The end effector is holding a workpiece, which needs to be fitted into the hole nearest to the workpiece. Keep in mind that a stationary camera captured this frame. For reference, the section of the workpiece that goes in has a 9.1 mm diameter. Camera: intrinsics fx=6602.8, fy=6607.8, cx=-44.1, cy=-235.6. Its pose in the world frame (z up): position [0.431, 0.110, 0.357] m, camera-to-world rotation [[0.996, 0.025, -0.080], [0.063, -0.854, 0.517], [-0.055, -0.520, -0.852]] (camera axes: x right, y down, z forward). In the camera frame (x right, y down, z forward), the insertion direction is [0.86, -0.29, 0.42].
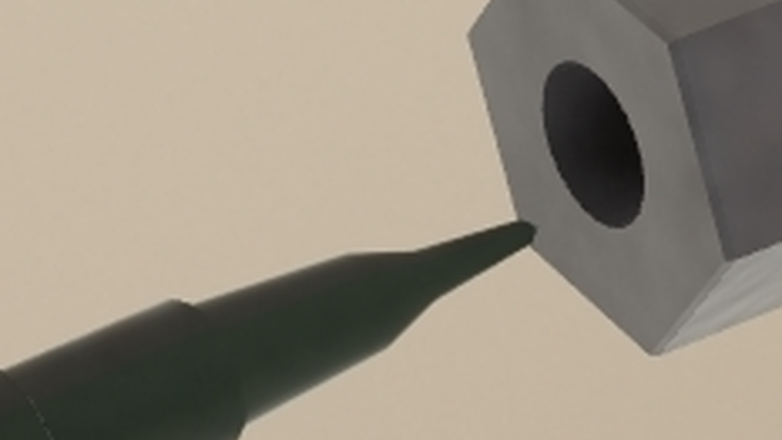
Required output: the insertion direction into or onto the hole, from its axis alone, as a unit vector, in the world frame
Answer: [0.82, 0.52, -0.25]

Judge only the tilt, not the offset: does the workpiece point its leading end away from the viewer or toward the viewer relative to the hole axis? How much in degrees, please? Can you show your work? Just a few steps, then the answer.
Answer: If it were straight, the workpiece would be seen about 62° from end-on
It's seen about 65° from end-on
Its tail end leans 65 - 62 = 3° away from the viewer, so its leading end points toward the viewer
So: toward, 3 degrees

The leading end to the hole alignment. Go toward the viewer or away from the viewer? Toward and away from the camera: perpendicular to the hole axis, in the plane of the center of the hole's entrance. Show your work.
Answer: Leading end at [539, 225], hole at [592, 145]
Gap along the axis ≈ 6.6 mm
Pushed straight in, it lands at [633, 189]
Its miss has a component of 21.3 px toward the viewer
Scale that way ≈ 8.37 px/mm
Offset = 21.3 / 8.37 = 2.5 mm
So: away

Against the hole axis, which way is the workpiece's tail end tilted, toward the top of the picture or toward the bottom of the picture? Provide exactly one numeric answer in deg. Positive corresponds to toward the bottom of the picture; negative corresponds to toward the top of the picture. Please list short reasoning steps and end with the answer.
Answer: Leading end at [539, 225]
30 mm back along its center line: [90, 421]
If it were straight, that would be at [94, 398]
The difference has a component of 19.3 px toward the bottom of the picture
At about 18.09 px/mm, that's 19.3 / 18.09 = 1.1 mm
Its tail end leans asin(1.1 / 30) = 2° that way, so its leading end points toward the top of the picture
So: 2

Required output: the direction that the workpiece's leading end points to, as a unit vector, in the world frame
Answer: [0.83, 0.53, -0.19]

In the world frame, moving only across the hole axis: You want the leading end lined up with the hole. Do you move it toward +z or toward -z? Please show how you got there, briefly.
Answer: Move toward the bottom of the picture ≈ -3.2 mm, along [0.39, -0.82, -0.42]
Move away from the viewer ≈ 2.5 mm, along [-0.43, 0.25, -0.87]
z: -3.2 × -0.42 + 2.5 × -0.87 = -0.8 mm
So: -z

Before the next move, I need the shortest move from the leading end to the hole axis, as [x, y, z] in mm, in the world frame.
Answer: [-2.3, 3.3, -0.8]

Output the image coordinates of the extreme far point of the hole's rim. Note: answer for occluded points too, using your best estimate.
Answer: [553, 160]

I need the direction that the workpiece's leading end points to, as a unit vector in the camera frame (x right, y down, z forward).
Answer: [0.87, -0.34, 0.37]
